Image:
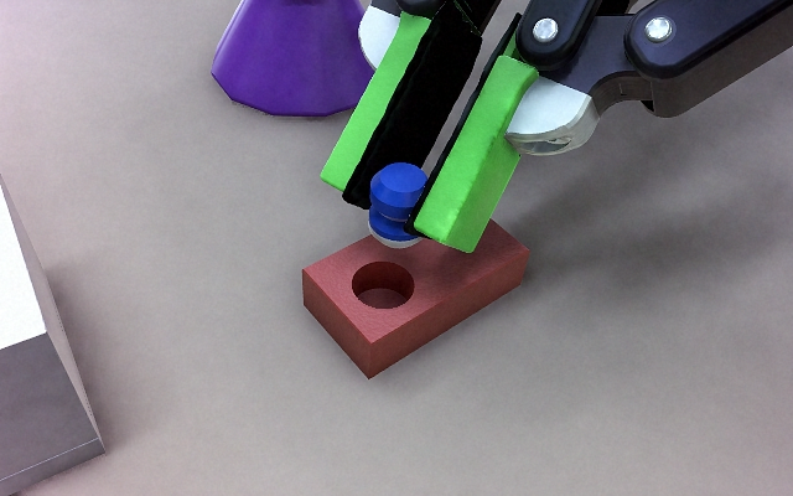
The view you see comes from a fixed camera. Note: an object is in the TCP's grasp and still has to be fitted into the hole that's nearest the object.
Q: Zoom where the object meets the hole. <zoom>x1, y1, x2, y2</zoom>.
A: <zoom>270, 100, 510, 340</zoom>
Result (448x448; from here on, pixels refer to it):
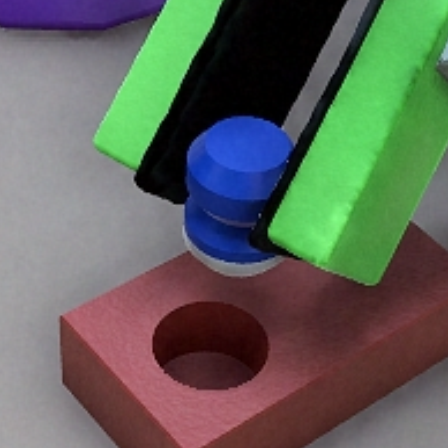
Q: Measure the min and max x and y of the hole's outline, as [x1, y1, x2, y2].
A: [151, 301, 269, 390]
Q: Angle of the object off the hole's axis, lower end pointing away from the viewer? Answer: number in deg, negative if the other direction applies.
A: 0
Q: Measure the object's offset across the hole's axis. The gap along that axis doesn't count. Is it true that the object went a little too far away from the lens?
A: Yes
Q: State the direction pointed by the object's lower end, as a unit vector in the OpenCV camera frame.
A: [-0.07, 0.70, 0.71]
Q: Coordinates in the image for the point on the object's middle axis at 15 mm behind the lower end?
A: (246, 150)
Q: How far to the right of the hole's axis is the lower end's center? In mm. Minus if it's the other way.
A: 2.2
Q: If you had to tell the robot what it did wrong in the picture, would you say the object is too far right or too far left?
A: I'd say it's too far right.
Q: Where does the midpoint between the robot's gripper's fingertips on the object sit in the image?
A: (245, 213)
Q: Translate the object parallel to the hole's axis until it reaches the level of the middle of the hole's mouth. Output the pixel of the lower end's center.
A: (231, 310)
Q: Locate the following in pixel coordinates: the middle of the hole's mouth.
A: (210, 344)
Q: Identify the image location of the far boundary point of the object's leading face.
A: (239, 214)
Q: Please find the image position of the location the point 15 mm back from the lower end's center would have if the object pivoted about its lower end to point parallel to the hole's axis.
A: (246, 151)
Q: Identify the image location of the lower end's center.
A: (237, 248)
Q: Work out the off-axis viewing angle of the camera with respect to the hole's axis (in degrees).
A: 41°
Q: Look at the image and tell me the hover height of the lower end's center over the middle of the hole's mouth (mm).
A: 10.7 mm
